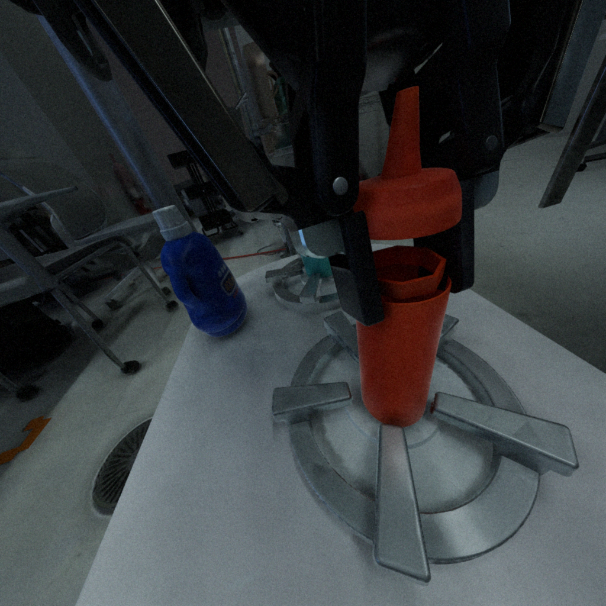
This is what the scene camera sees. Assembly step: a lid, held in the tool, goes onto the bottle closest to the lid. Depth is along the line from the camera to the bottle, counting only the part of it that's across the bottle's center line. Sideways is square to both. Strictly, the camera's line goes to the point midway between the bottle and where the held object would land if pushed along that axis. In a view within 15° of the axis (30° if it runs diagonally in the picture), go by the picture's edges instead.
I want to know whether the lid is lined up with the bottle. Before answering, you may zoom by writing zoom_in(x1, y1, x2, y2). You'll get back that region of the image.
zoom_in(256, 40, 606, 390)
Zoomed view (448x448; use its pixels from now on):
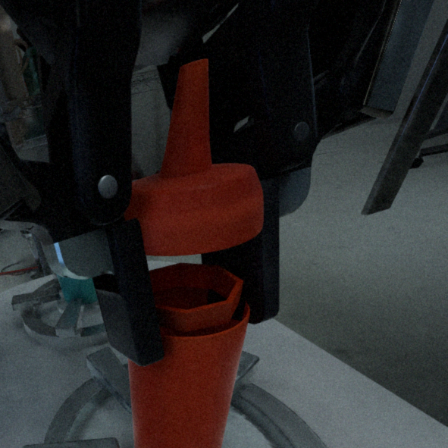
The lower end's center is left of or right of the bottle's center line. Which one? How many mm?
left, 1.6 mm
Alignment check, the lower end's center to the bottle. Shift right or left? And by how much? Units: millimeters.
right, 1.6 mm
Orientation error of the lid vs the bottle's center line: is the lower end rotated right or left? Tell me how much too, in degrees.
left, 1°
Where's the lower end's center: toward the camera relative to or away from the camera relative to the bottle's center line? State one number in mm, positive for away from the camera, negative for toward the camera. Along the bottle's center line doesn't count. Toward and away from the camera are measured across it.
2.1
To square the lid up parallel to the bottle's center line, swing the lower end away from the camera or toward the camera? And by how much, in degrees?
0°
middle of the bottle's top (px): (183, 284)
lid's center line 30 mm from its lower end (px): (190, 78)
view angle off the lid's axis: 71°
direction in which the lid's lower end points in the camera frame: [0.20, 0.78, 0.59]
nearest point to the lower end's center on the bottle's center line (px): (186, 233)
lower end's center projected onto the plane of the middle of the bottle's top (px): (177, 281)
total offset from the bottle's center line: 2.7 mm
